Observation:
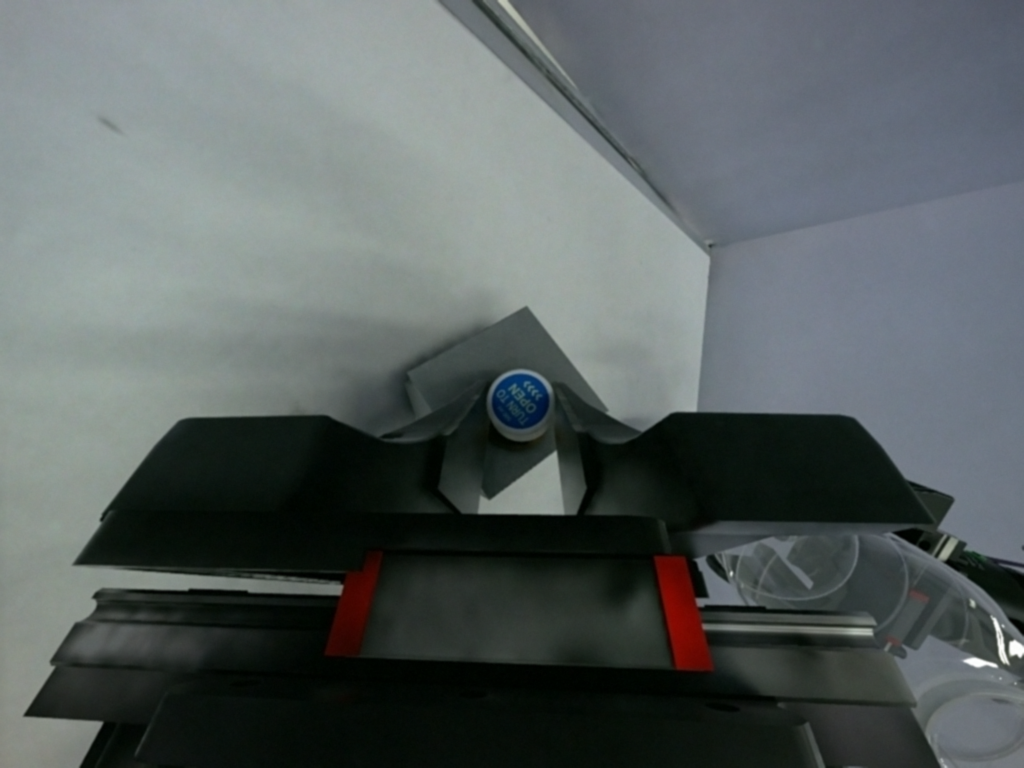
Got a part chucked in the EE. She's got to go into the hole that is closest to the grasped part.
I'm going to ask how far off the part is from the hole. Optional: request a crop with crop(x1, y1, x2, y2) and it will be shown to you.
crop(450, 360, 570, 480)
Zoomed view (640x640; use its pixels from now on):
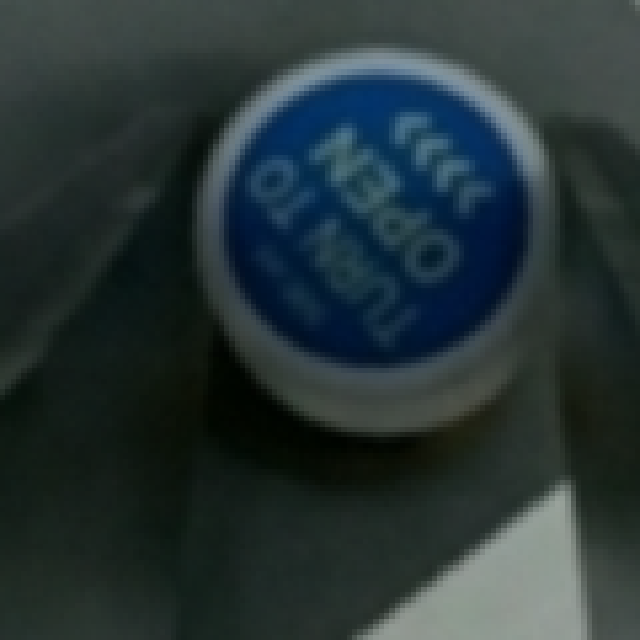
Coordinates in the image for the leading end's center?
[383, 265]
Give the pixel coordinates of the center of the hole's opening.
[343, 287]
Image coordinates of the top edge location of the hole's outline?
[342, 129]
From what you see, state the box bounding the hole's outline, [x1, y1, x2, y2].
[176, 129, 505, 454]
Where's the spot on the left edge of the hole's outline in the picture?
[176, 282]
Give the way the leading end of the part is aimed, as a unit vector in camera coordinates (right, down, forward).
[0.07, 0.33, 0.94]
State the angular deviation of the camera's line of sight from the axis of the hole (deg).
15
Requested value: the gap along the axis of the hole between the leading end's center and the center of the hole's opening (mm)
18.6
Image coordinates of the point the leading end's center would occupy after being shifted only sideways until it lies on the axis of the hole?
[369, 239]
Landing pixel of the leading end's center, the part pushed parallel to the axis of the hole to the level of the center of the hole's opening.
[356, 310]
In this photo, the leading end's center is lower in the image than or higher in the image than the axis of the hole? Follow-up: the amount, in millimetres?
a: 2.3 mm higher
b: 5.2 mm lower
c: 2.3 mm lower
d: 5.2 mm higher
c
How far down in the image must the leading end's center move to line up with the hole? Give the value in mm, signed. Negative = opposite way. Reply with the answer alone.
-2.3
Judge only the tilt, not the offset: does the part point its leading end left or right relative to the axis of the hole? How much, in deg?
11 degrees right
